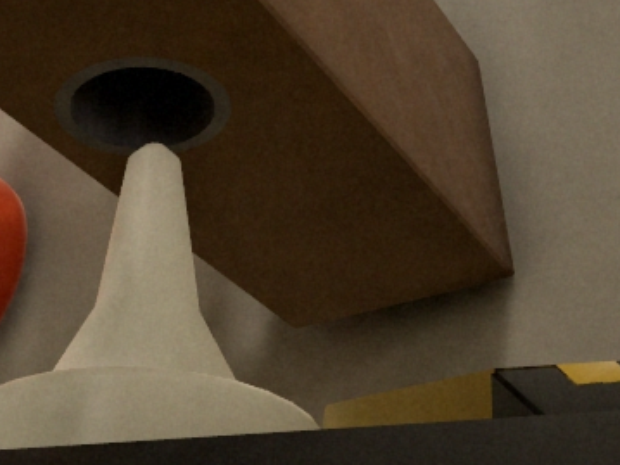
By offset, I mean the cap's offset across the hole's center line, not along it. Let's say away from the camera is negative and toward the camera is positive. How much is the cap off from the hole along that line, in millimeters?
+4 mm
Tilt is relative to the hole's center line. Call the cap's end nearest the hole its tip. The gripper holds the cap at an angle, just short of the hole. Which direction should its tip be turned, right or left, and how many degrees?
Left, 2 degrees
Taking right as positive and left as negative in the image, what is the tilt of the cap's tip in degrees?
2°
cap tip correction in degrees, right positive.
-2
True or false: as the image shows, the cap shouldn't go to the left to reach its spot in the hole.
False
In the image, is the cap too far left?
No
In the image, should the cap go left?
Yes
